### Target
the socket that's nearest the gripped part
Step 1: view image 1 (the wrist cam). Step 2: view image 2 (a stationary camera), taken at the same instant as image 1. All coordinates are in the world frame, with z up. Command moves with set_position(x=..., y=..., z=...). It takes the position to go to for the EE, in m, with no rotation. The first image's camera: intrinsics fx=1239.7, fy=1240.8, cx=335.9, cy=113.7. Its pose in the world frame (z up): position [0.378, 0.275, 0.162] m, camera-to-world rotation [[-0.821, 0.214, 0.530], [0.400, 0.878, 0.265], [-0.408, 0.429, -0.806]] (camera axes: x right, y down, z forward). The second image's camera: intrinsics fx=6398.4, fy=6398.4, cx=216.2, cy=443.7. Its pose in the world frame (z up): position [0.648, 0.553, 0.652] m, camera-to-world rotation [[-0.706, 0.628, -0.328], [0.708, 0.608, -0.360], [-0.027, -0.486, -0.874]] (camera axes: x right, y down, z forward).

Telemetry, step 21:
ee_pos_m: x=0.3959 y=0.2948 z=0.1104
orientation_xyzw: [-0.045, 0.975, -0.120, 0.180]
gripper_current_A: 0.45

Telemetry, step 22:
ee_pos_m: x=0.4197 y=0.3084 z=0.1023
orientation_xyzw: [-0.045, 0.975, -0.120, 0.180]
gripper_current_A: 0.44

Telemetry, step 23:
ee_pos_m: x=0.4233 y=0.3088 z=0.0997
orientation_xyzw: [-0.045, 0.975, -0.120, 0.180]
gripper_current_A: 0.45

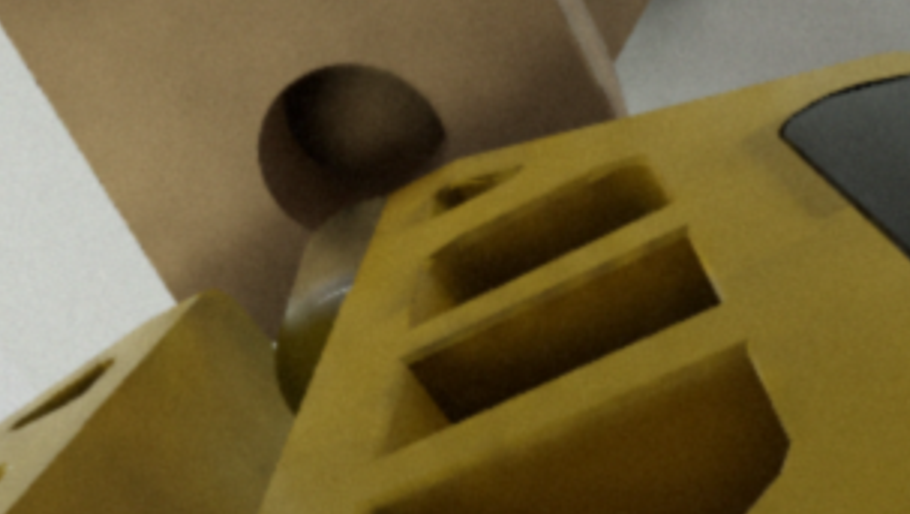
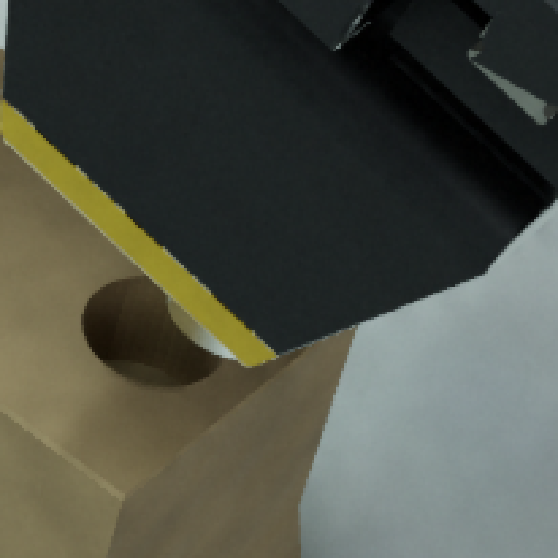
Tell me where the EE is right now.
x=0.4233 y=0.3088 z=0.0997

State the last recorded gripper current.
0.45 A

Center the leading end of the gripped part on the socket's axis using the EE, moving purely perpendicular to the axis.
set_position(x=0.4246, y=0.3012, z=0.1002)

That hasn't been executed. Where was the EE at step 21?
x=0.3959 y=0.2948 z=0.1104
